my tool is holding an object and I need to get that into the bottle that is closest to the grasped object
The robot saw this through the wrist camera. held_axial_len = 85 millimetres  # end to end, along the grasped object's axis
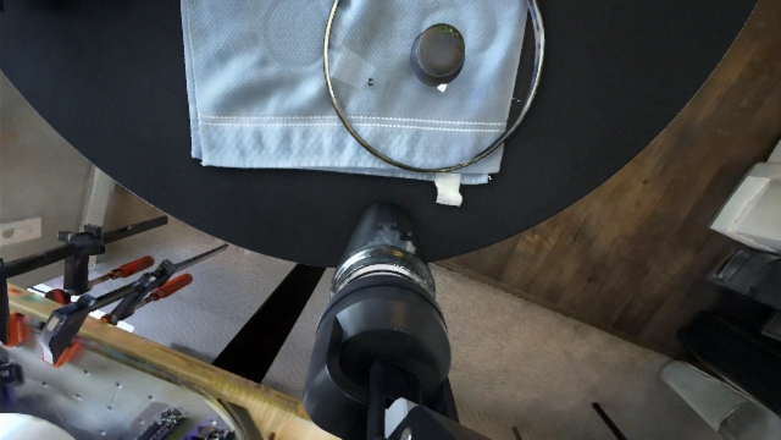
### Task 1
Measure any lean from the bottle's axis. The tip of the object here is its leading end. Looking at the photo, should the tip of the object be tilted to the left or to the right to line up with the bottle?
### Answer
To the right.

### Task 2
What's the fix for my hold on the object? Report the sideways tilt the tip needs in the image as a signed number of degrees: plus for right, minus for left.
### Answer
2°

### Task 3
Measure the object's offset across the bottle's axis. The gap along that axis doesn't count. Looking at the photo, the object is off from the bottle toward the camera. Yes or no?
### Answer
Yes
